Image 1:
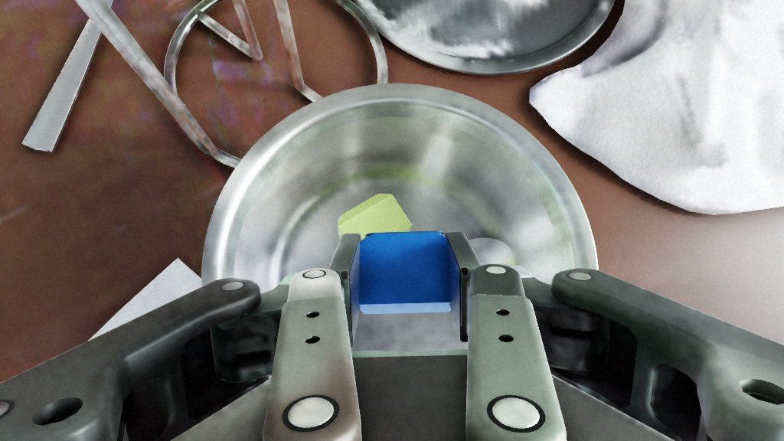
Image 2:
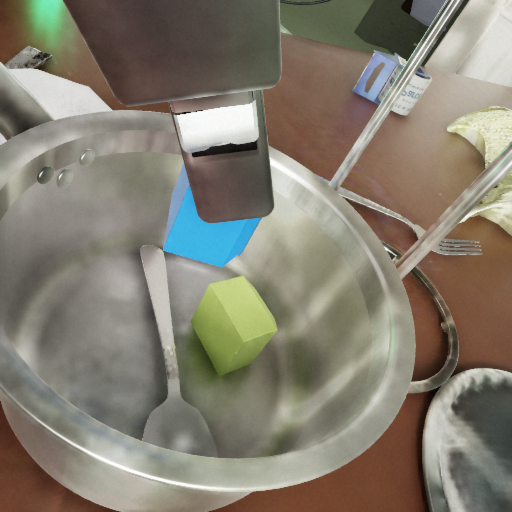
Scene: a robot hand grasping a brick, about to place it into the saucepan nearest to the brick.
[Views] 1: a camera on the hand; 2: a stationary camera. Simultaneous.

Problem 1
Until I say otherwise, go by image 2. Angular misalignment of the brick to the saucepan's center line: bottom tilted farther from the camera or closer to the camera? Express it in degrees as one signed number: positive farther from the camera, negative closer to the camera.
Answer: -6

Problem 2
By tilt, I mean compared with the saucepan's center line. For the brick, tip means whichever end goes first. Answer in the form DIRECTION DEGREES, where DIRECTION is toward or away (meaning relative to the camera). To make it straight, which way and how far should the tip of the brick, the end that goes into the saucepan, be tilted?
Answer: away 6
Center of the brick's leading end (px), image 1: (405, 284)
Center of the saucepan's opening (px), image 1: (405, 263)
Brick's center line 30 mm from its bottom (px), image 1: (405, 270)
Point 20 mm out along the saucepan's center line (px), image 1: (411, 255)
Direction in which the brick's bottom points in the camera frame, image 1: [0.03, 0.28, 0.96]
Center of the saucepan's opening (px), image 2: (219, 241)
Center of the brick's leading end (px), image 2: (198, 229)
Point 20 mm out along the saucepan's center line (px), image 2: (239, 199)
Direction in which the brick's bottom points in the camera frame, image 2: [-0.41, 0.70, 0.58]
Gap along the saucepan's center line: 2.3 mm
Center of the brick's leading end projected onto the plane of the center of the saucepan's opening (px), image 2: (196, 234)
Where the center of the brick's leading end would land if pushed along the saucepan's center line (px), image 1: (404, 285)
